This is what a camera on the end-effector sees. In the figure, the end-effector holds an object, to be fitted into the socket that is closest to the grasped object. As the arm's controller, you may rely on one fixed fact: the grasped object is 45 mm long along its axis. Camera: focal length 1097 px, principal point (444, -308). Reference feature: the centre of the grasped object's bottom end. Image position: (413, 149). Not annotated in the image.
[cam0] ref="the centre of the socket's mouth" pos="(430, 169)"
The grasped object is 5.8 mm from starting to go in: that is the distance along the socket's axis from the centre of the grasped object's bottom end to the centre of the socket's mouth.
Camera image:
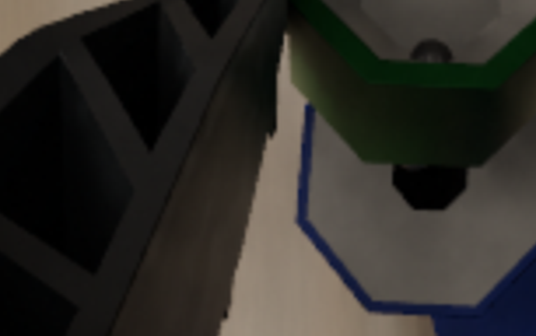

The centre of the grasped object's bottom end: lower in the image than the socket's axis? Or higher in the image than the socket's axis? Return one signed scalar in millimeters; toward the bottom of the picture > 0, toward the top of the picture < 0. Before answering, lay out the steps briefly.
Leading end at (413, 149), socket at (430, 169)
Gap along the axis ≈ 5.8 mm
Pushed straight in, it lands at (414, 145)
Its miss has a component of 24.2 px toward the top of the picture
Scale that way ≈ 7.82 px/mm
Offset = 24.2 / 7.82 = 3.1 mm
Answer: -3.1

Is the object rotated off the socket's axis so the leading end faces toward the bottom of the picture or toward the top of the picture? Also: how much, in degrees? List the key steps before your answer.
Leading end at (413, 149)
30 mm back along its center line: (426, 29)
If it were straight, that would be at (408, 177)
The difference has a component of 145.0 px toward the top of the picture
At about 9.56 px/mm, that's 145.0 / 9.56 = 15.2 mm
Its rear end leans asin(15.2 / 30) = 30° that way, so its leading end points toward the bottom of the picture
Answer: Down, 30°

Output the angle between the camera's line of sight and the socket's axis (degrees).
6°

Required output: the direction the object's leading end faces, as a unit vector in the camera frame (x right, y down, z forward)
[-0.07, 0.74, 0.67]
